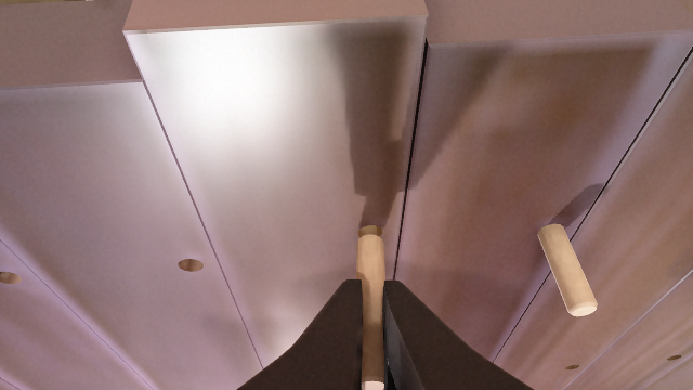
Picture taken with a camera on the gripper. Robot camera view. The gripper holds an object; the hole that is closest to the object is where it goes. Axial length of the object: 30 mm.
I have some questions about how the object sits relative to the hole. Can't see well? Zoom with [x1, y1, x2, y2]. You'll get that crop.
[280, 190, 470, 380]
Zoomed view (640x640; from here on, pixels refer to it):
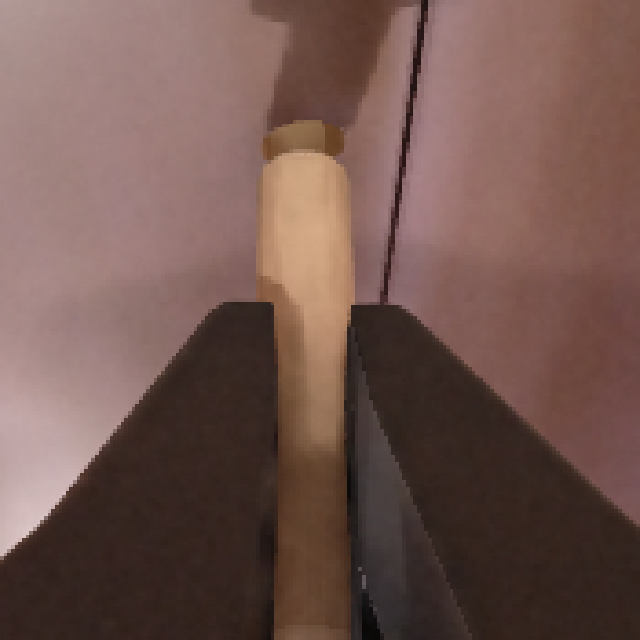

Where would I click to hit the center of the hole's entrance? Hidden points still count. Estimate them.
[303, 145]

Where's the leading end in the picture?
[303, 172]

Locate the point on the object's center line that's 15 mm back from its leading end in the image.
[306, 390]

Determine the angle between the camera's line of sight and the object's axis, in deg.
54

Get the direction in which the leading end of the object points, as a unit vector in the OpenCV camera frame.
[0.02, -0.75, 0.66]

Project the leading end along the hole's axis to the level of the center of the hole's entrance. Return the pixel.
[298, 140]

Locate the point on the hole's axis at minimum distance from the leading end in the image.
[307, 177]

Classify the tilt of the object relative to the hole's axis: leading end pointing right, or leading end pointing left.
right

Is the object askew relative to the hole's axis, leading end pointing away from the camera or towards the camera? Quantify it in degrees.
4° away

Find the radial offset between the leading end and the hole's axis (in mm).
0.7
